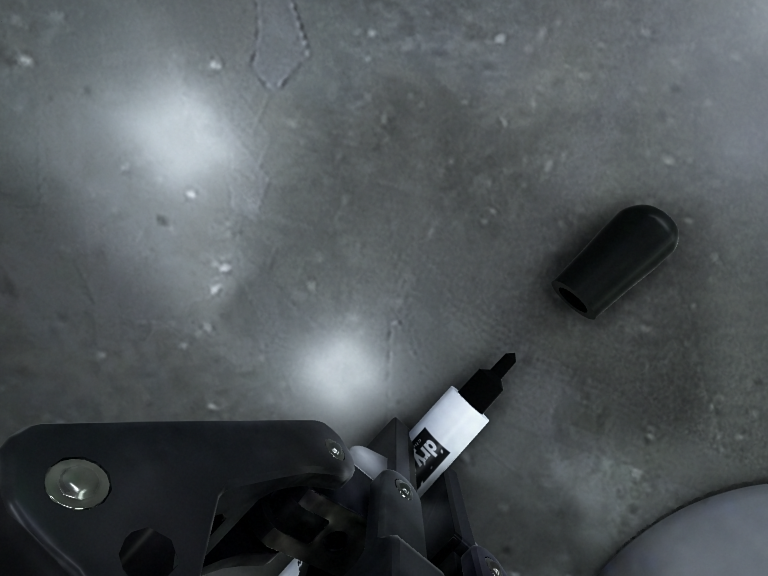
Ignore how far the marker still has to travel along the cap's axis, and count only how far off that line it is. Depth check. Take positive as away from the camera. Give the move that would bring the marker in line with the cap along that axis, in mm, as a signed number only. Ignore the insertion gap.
-2

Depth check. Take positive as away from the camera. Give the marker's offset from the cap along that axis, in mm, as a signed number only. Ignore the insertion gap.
+2

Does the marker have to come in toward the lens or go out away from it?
in

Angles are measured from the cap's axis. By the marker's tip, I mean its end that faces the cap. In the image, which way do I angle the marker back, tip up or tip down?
Tip down

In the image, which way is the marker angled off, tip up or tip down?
Tip up

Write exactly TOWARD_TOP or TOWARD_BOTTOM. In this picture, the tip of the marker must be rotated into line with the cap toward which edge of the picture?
TOWARD_BOTTOM
